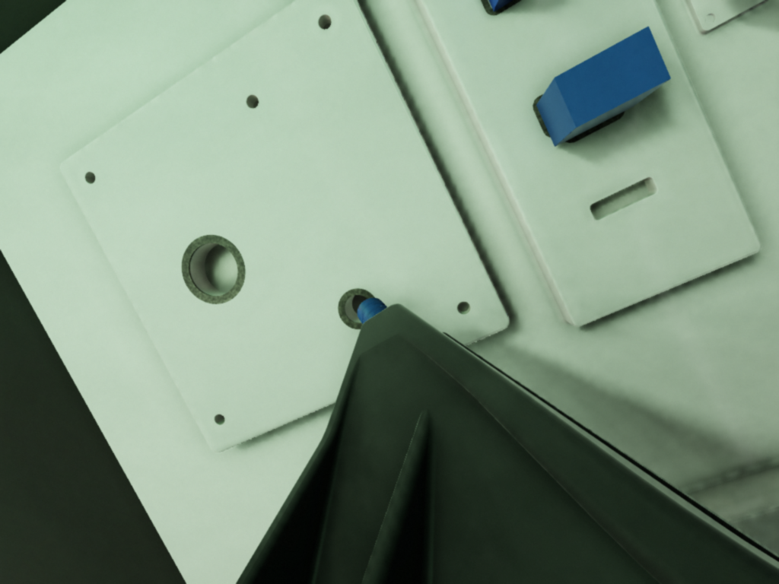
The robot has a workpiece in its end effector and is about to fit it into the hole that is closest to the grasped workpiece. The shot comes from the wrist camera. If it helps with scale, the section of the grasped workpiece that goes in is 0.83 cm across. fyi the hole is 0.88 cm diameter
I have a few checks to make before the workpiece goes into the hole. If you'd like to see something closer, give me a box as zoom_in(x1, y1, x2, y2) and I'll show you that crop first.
zoom_in(320, 250, 440, 370)
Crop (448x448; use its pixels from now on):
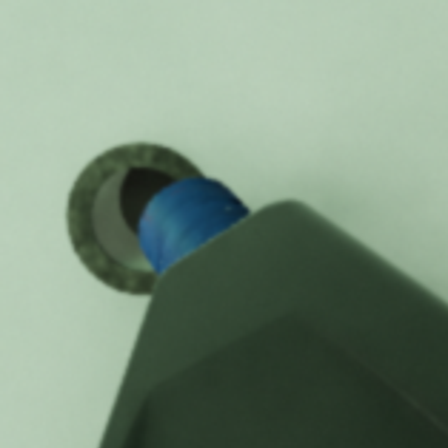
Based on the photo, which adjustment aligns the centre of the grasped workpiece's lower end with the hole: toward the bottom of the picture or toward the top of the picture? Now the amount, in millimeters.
down, 1 mm
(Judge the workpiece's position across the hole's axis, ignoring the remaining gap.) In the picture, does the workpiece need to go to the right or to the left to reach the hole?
It needs to go to the left.
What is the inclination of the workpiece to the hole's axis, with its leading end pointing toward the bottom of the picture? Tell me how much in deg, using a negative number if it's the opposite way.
-11
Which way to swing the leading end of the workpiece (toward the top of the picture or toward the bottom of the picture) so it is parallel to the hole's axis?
down
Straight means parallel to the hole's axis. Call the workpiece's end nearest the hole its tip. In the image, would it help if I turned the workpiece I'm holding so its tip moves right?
Yes
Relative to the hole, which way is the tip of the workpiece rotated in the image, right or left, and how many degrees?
Left, 28 degrees
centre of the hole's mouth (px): (142, 219)
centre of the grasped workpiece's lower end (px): (188, 224)
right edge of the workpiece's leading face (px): (240, 216)
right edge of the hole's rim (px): (195, 221)
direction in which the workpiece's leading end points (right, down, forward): [-0.34, -0.31, 0.89]
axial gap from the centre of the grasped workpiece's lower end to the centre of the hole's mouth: 8 mm
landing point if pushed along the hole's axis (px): (207, 207)
